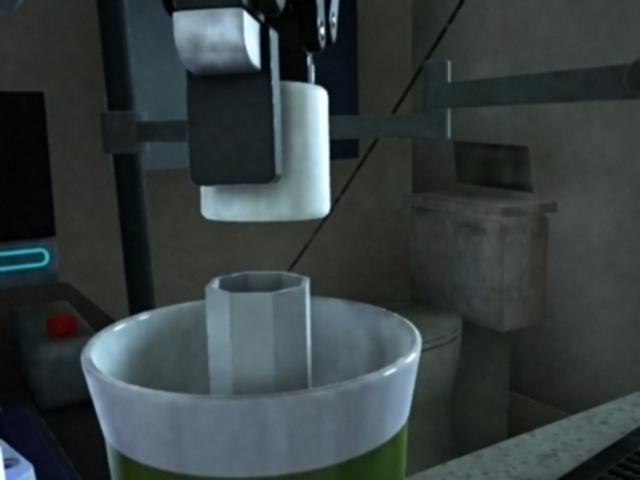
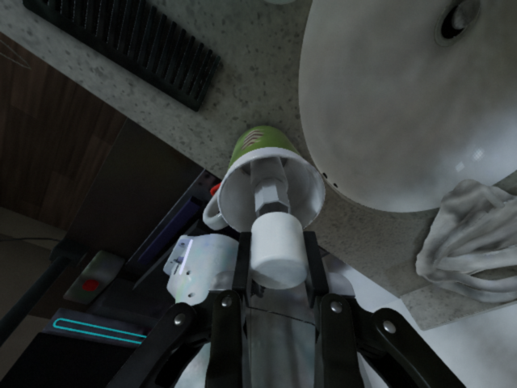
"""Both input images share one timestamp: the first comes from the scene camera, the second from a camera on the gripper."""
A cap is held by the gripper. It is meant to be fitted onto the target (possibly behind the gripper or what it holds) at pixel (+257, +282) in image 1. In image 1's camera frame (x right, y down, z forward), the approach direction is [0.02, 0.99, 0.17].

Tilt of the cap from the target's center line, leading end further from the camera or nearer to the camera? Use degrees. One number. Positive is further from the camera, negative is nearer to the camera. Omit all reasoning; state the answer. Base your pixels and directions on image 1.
-4
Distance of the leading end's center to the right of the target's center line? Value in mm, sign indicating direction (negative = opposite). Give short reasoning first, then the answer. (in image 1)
Leading end at [265, 217], target at [257, 282]
Gap along the axis ≈ 17.8 mm
Pushed straight on, it lands at [268, 282]
Its miss has a component of 10.1 px to the right
Scale that way ≈ 3.68 px/mm
Offset = 10.1 / 3.68 = 2.7 mm
Final answer: 2.7
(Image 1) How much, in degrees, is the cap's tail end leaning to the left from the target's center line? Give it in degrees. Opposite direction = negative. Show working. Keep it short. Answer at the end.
Leading end at [265, 217]
10 mm back along its center line: [265, 180]
If it were straight, that would be at [264, 180]
The difference has a component of 0.7 px to the right
At about 3.77 px/mm, that's 0.7 / 3.77 = 0.2 mm
Its tail end leans asin(0.2 / 10) = 1° that way, so its leading end points to the left
Final answer: -1
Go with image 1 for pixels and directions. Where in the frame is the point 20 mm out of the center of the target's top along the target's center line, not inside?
[255, 209]
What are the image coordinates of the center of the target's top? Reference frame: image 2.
[273, 214]
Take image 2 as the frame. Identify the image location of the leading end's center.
[276, 228]
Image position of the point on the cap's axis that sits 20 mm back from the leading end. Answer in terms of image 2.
[277, 253]
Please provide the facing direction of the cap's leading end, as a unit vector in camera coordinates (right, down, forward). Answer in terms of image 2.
[0.04, -0.59, 0.80]
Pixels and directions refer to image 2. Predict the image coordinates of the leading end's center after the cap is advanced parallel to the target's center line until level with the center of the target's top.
[273, 211]
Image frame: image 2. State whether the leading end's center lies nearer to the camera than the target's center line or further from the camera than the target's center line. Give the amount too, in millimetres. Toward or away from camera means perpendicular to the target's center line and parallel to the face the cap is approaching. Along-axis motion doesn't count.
2.9 mm nearer
